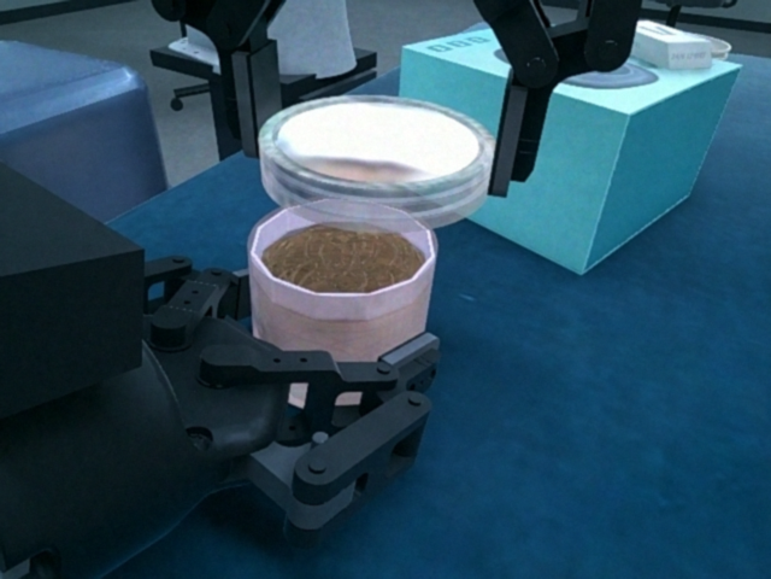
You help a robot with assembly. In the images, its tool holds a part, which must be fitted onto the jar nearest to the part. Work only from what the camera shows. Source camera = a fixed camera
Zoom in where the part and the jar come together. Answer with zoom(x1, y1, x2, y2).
zoom(170, 0, 590, 420)
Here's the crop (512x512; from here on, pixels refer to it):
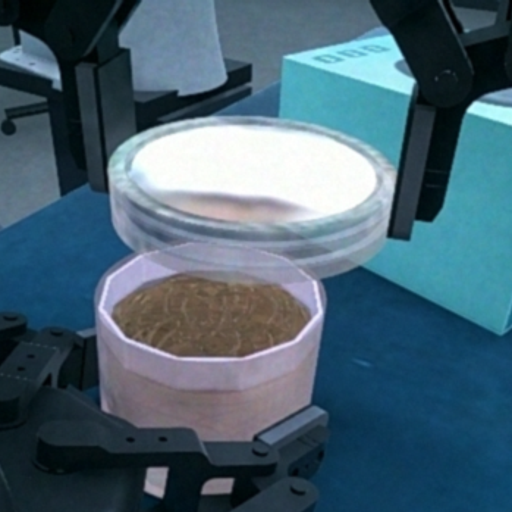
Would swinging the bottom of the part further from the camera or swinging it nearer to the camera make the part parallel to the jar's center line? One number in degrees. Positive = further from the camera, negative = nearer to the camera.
-1
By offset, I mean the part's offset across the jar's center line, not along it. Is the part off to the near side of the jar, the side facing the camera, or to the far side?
near
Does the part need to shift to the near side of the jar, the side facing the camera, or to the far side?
far
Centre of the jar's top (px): (215, 294)
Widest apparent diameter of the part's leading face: 278 px
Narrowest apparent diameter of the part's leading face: 126 px
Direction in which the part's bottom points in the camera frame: [-0.05, 0.79, 0.61]
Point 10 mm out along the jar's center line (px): (215, 269)
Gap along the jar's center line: 34 mm
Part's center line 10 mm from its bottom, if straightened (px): (253, 179)
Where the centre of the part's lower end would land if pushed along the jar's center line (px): (248, 306)
